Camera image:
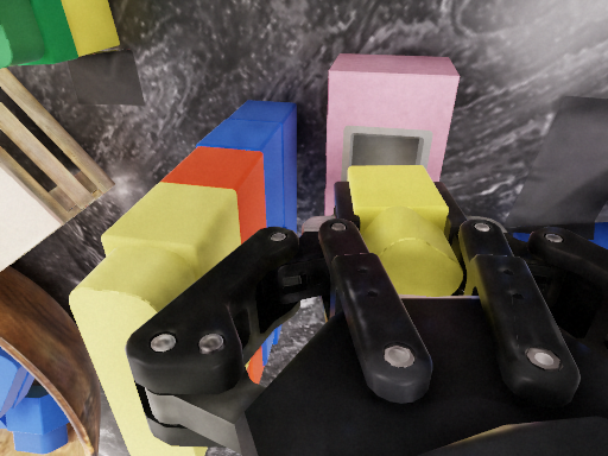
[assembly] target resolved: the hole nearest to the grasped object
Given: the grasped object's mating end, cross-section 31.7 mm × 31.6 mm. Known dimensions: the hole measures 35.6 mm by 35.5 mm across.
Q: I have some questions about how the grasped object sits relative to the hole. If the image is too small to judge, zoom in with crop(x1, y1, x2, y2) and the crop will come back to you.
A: crop(220, 60, 500, 340)
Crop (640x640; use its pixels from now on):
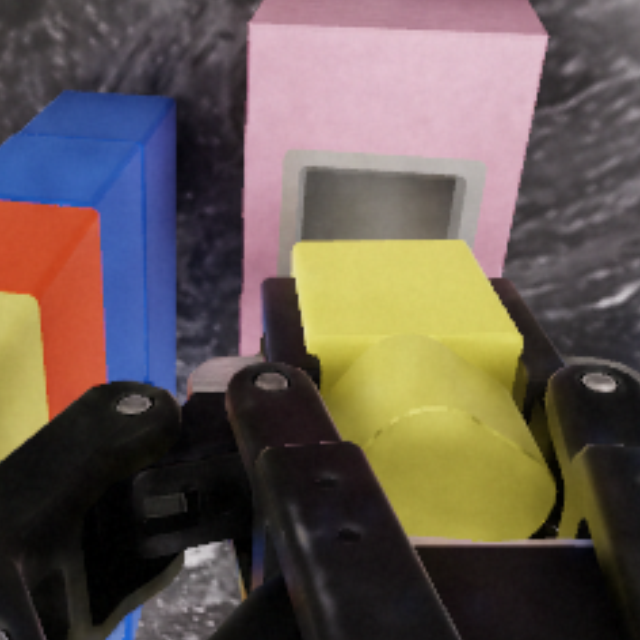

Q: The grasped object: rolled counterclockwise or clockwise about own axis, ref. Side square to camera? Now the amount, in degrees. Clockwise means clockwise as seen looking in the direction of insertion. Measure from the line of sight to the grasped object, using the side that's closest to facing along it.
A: 19° clockwise

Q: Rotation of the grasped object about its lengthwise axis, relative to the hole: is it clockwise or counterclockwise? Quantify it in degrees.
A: 2° counterclockwise

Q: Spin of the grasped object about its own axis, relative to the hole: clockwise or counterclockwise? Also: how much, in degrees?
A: 2° counterclockwise

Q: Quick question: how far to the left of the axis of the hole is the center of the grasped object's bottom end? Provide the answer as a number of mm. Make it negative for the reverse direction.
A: -0.8

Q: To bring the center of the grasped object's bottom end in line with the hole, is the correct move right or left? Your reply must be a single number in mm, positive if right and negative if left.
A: -0.8

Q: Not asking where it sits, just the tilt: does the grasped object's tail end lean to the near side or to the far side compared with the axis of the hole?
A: near side

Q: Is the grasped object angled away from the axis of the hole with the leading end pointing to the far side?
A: yes

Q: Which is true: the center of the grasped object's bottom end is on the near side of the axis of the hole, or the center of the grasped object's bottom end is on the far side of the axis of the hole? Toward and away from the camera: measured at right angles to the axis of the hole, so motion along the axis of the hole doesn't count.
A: near side

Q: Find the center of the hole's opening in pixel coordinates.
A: (374, 247)

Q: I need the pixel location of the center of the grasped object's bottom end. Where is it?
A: (373, 318)

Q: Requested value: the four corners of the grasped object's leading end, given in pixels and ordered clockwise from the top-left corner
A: (292, 241), (468, 238), (448, 390), (288, 391)

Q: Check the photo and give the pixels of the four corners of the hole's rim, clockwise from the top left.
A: (299, 165), (468, 176), (443, 324), (290, 310)

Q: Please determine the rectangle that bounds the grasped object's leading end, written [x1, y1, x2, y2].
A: [288, 238, 468, 391]

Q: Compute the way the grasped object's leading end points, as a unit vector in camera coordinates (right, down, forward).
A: [0.03, -0.50, 0.86]

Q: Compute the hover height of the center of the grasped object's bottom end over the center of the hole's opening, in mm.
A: 37.3

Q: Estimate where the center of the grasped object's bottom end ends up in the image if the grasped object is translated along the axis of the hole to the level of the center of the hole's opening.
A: (377, 239)

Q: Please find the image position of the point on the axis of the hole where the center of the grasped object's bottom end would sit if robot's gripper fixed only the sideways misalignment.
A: (369, 327)
